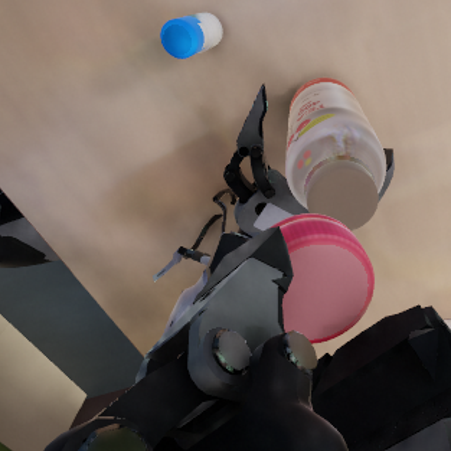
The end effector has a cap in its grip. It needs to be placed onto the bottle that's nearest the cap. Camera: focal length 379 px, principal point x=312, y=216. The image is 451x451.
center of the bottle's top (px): x=342, y=202
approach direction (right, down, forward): [-0.03, -0.50, 0.86]
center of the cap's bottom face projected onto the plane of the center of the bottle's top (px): x=303, y=186
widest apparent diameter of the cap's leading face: 117 px
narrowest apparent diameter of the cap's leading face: 102 px
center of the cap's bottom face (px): x=305, y=268

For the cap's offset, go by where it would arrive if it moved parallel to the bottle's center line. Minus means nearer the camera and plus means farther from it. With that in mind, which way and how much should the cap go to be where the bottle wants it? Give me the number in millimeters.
+12 mm

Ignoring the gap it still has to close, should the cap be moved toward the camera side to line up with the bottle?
No
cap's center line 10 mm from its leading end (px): x=311, y=282
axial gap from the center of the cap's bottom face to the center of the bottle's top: 67 mm
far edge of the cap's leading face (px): x=314, y=316
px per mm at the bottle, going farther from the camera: 1.7
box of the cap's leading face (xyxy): [246, 213, 361, 318]

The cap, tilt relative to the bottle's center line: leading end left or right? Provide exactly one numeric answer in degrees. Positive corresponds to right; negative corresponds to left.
-12

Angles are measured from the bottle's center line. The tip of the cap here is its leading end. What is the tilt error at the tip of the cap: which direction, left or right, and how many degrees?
Left, 12°
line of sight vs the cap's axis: 30 degrees
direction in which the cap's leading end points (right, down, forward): [-0.22, -0.33, 0.92]
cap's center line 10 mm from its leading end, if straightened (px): x=306, y=287

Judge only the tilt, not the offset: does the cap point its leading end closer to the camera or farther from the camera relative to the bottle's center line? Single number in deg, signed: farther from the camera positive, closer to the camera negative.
+9

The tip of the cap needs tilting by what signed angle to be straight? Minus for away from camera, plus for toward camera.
+9°
